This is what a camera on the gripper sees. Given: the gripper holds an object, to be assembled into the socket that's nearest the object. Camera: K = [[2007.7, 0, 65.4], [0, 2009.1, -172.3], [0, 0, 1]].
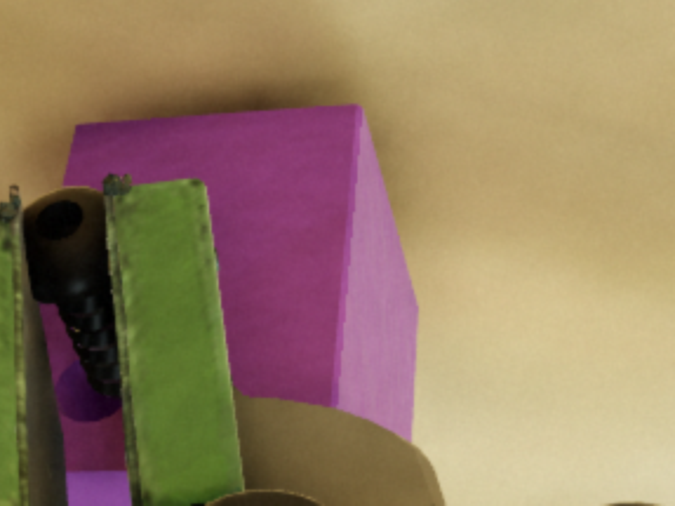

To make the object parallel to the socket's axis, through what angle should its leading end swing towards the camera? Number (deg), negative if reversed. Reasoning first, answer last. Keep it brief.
If it were straight, the object would be seen about 41° from end-on
It's seen about 40° from end-on
Its tail end leans 41 - 40 = 1° nearer to the camera, so its leading end points further from the camera
So: +1
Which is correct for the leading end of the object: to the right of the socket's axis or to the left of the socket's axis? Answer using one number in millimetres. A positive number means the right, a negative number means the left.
+2.8
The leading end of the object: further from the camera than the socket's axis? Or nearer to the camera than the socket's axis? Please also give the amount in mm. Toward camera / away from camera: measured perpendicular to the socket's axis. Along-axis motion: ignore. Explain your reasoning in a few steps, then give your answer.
Leading end at [123, 373], socket at [93, 387]
Gap along the axis ≈ 6.0 mm
Pushed straight in, it lands at [142, 417]
Its miss has a component of 48.0 px nearer to the camera
Scale that way ≈ 9.28 px/mm
Offset = 48.0 / 9.28 = 5.2 mm
So: 5.2 mm nearer
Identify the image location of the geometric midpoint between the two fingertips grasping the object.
[79, 307]
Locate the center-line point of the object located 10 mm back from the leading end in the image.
[91, 297]
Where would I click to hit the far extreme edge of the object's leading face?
[112, 347]
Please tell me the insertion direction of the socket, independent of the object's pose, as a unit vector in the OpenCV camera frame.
[0.28, 0.78, 0.57]
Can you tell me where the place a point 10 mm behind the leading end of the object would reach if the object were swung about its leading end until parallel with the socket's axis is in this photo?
[91, 296]
